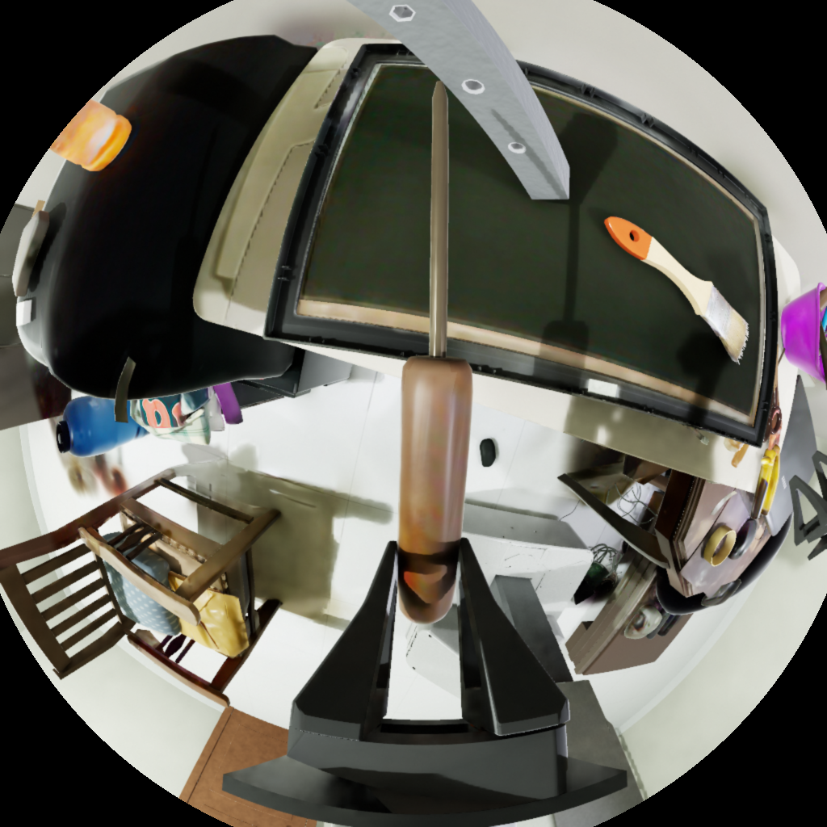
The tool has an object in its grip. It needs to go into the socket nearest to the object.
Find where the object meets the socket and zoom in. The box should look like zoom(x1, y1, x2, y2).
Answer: zoom(370, 20, 490, 140)
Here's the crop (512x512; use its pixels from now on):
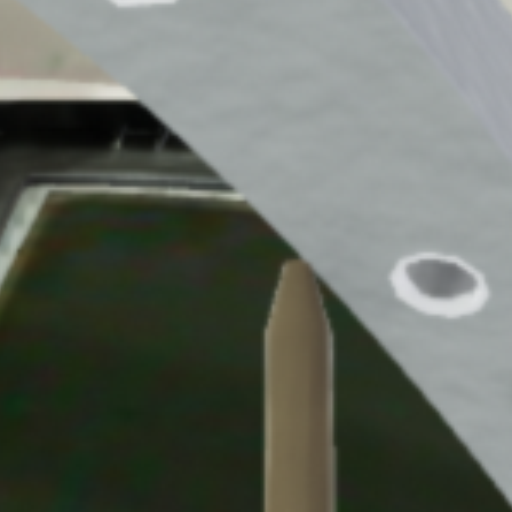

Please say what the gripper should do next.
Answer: Tilt the object's tail end 9.6° left and 6.6° toward the camera, pivoting on its leading end. Move the object 12.8 mm right and 8.8 mm away from the camera. Then guide it straight in.
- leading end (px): (297, 267)
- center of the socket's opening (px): (439, 285)
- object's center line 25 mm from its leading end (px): (300, 465)
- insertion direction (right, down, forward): [0.18, -0.97, -0.17]
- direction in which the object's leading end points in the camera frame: [0.02, -0.96, -0.29]
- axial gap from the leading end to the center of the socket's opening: 12.8 mm
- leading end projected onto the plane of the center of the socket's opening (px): (318, 196)
